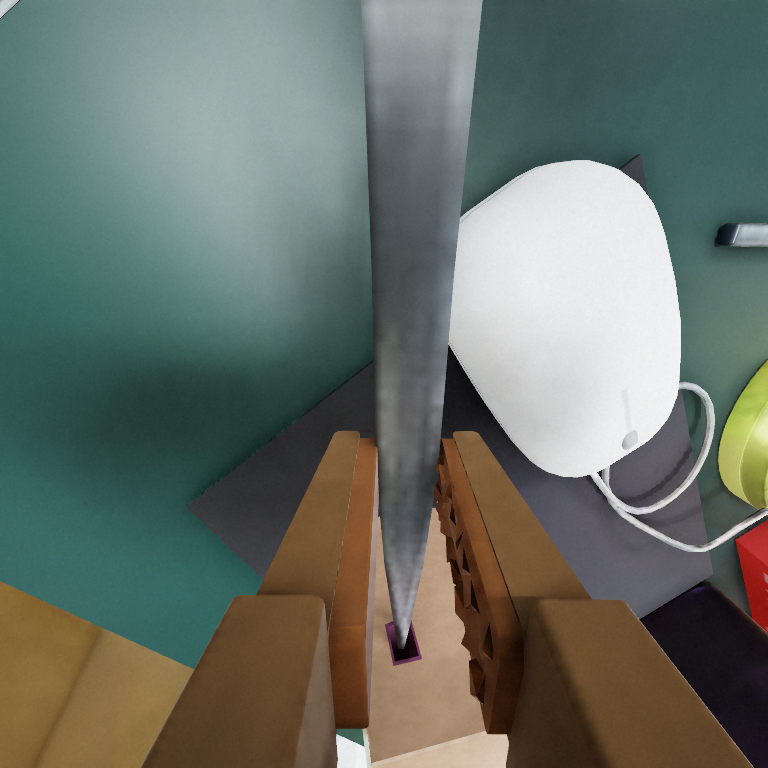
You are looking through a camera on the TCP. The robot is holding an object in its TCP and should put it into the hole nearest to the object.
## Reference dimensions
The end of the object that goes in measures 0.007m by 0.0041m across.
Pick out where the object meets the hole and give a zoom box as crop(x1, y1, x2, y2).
crop(330, 540, 470, 680)
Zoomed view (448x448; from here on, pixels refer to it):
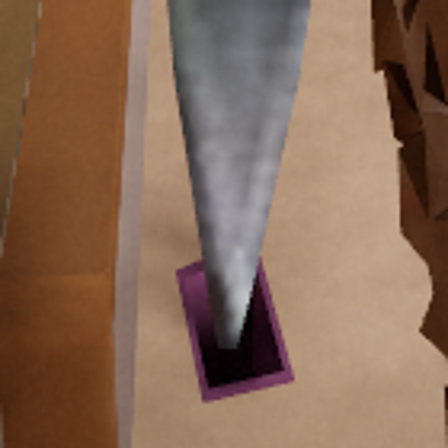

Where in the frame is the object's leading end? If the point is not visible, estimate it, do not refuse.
[226, 301]

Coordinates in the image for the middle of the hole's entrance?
[232, 321]

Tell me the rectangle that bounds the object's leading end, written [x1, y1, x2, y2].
[215, 256, 238, 348]

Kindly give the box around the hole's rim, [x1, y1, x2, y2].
[183, 259, 284, 389]

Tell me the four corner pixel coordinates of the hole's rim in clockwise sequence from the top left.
[183, 274], [254, 259], [284, 371], [208, 389]

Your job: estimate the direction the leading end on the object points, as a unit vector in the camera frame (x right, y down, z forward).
[0.01, 0.83, 0.56]

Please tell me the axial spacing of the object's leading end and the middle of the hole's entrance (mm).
1.8

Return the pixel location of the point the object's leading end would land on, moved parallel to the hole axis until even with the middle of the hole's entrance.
[226, 314]

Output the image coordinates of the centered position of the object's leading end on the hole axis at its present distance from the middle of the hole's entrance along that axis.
[232, 307]

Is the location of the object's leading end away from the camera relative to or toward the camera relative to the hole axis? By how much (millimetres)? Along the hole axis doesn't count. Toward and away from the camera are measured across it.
0.5 mm away

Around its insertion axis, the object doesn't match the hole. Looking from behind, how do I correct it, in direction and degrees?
Counter-clockwise by 13°

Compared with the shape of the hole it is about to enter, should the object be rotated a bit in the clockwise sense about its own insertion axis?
No

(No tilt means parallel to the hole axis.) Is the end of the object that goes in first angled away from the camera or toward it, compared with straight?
away
